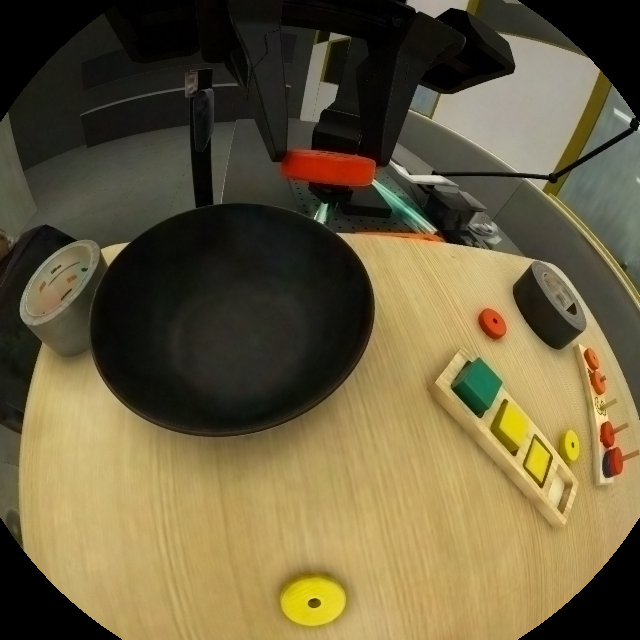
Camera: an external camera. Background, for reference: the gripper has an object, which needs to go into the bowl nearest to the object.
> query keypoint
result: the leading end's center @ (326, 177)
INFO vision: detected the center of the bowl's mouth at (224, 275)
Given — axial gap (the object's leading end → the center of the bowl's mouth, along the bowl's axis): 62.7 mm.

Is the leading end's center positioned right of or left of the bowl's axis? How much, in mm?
right, 44.9 mm
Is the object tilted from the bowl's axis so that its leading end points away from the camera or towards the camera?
towards
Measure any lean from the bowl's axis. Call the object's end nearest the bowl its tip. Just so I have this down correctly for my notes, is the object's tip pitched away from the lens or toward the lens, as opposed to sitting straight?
Toward
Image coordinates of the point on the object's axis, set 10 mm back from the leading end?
(329, 153)
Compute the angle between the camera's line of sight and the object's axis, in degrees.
82°
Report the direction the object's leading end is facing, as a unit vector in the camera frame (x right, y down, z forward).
[-0.10, 0.77, 0.64]
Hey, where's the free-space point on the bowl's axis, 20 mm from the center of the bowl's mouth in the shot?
(221, 247)
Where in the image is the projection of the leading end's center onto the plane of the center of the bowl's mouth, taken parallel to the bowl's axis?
(305, 284)
